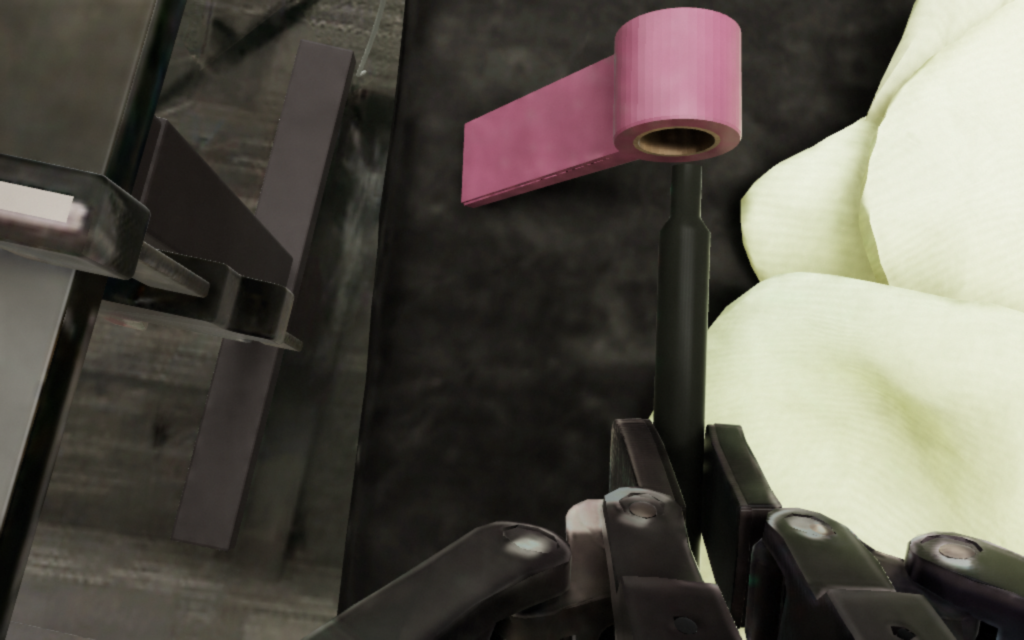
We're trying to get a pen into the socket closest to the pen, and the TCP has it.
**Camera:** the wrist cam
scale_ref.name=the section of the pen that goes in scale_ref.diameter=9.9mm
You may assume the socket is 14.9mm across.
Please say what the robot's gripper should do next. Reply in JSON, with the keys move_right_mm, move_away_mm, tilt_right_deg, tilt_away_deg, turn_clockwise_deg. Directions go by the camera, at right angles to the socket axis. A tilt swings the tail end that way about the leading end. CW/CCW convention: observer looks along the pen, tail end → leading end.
{"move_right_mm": -2.0, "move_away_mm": -1.7, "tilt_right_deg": 1, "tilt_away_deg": -8, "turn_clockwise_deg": 0}
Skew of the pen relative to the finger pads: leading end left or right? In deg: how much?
Right, 0.6°
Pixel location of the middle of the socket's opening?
[676, 142]
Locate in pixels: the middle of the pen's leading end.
[686, 166]
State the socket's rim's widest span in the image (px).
77 px
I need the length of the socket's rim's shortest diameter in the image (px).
27 px
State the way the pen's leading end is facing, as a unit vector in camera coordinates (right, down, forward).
[0.03, -1.00, 0.00]
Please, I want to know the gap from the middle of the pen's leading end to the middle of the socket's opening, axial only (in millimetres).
5 mm
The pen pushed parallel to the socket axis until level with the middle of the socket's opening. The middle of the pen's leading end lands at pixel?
[686, 144]
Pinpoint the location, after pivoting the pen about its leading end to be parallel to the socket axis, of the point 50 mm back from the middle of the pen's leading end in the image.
[685, 420]
